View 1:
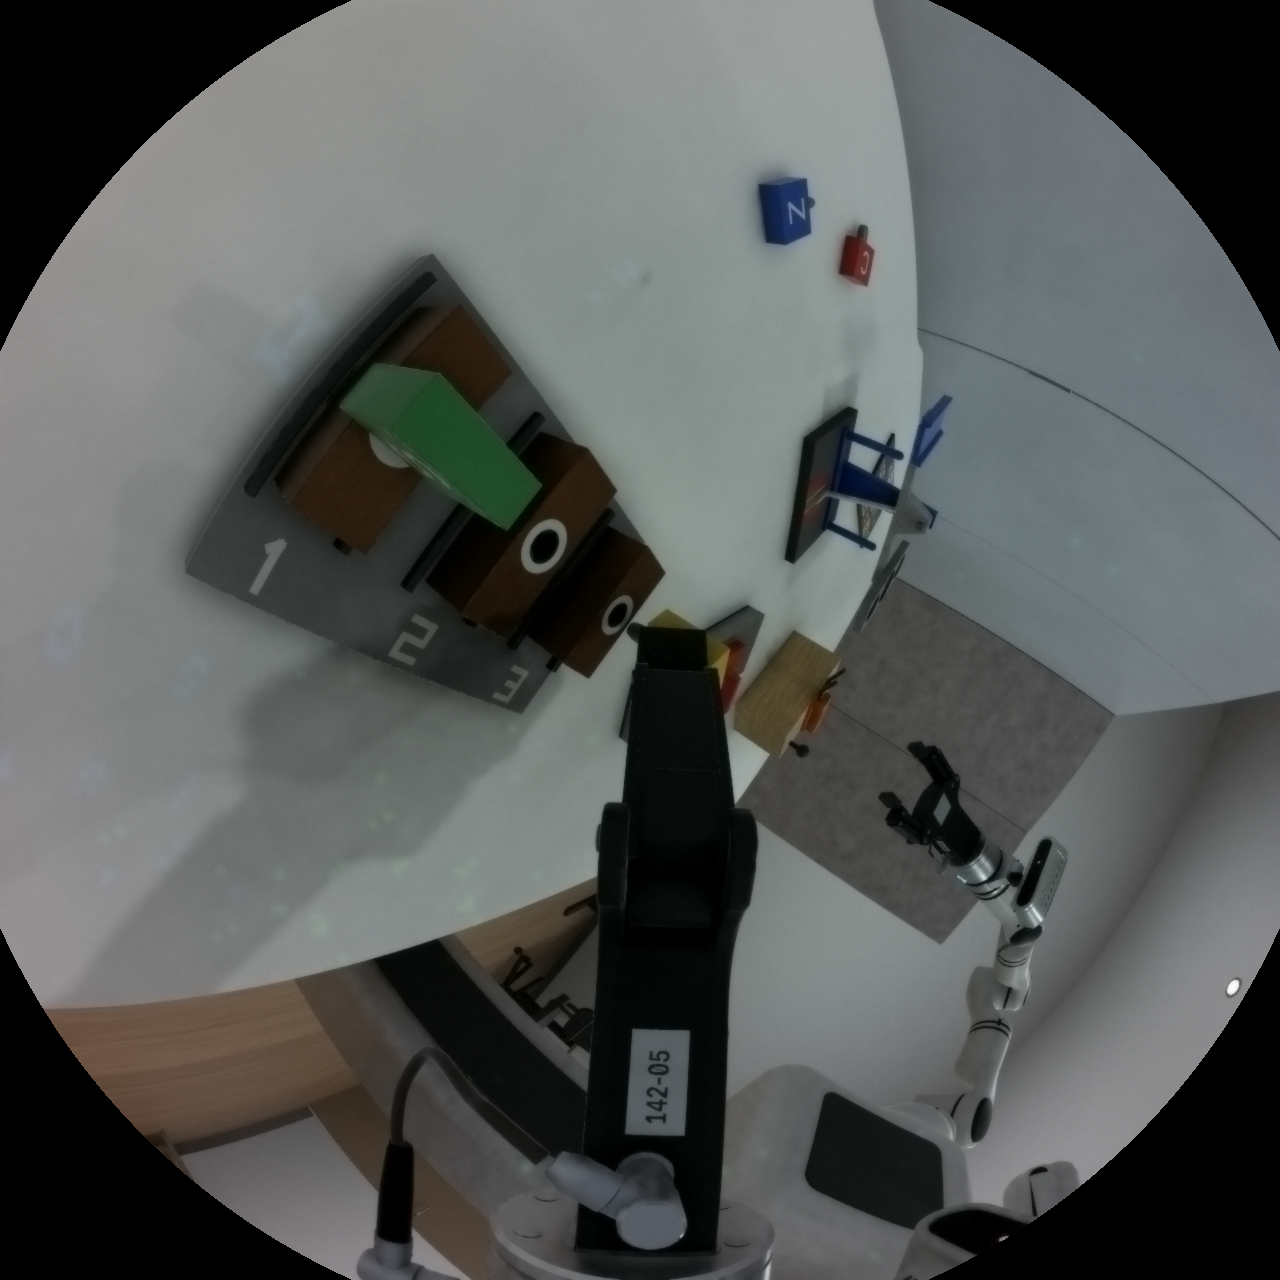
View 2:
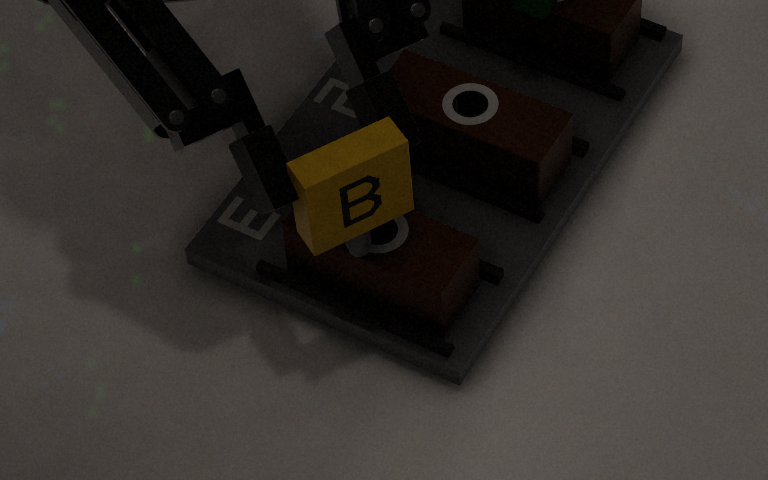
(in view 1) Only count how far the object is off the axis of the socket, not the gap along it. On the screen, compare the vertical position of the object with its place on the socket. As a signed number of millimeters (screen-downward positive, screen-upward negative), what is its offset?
+1.0 mm

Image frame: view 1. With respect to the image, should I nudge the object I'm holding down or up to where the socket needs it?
up

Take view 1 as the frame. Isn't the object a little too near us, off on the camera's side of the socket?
No
